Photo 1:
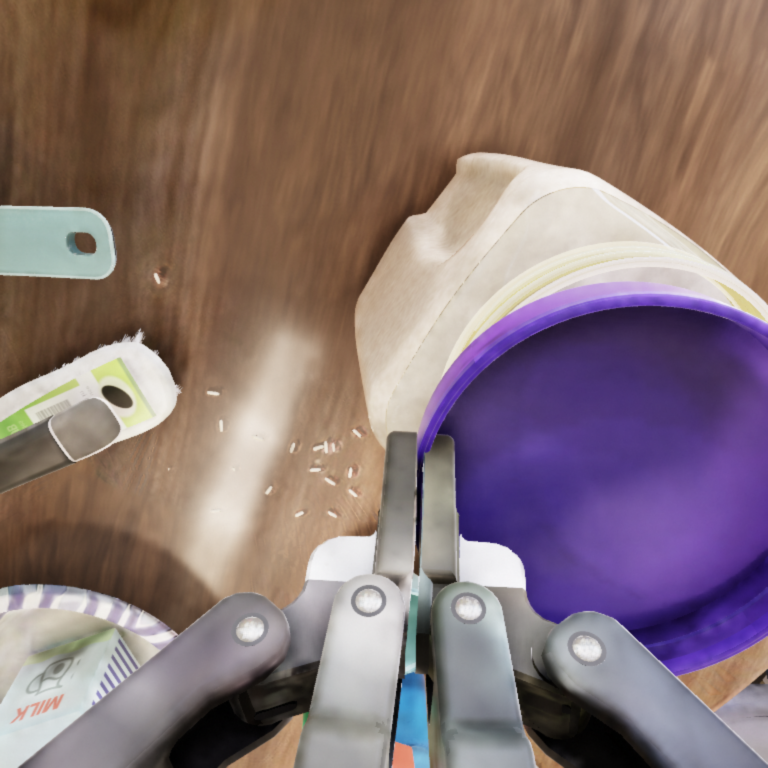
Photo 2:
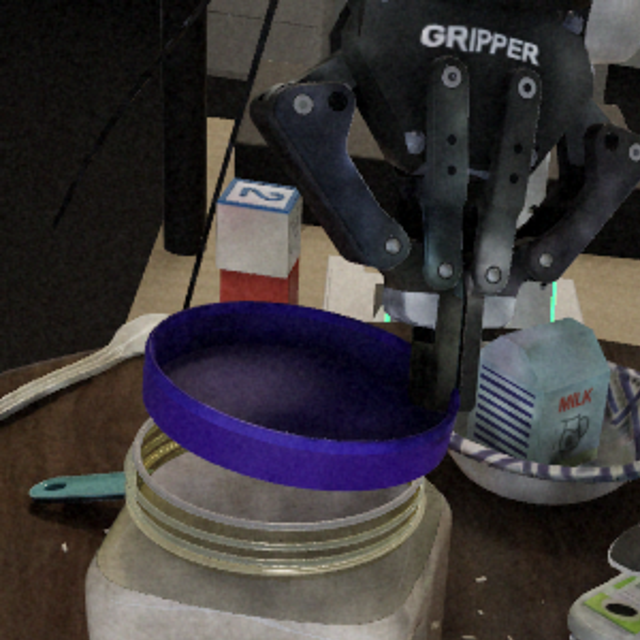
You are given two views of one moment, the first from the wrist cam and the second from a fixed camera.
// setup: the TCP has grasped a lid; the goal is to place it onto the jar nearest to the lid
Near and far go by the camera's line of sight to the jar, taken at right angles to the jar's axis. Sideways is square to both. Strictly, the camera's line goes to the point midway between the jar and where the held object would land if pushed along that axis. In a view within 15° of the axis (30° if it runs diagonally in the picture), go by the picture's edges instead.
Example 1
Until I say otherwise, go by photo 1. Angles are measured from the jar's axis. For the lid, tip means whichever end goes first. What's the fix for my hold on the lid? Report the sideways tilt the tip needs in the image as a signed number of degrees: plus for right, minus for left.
-4°
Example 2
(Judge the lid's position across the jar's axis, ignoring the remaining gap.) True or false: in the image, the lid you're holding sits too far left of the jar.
True
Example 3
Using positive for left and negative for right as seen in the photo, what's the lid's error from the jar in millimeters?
+9 mm
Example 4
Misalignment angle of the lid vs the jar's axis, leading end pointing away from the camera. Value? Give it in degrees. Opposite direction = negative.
5
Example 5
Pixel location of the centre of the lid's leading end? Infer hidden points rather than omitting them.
[608, 473]
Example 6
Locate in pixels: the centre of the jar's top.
[625, 437]
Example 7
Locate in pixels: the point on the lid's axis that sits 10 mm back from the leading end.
[620, 494]
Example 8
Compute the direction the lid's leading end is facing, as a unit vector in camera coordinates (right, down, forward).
[0.05, -0.34, 0.94]
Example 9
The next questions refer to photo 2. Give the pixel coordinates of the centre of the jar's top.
[283, 447]
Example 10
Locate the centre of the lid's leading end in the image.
[300, 416]
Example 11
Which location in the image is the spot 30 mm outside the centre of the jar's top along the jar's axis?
[286, 361]
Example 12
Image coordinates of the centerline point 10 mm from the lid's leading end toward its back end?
[305, 387]
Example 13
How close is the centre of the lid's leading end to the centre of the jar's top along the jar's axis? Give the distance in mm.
7 mm
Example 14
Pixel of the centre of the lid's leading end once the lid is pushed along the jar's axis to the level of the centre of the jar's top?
[299, 436]
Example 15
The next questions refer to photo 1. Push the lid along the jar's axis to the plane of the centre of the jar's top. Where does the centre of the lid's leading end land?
[596, 458]
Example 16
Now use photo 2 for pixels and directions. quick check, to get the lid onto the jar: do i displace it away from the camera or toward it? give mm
toward the camera, 7 mm
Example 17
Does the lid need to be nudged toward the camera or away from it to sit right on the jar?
Toward it
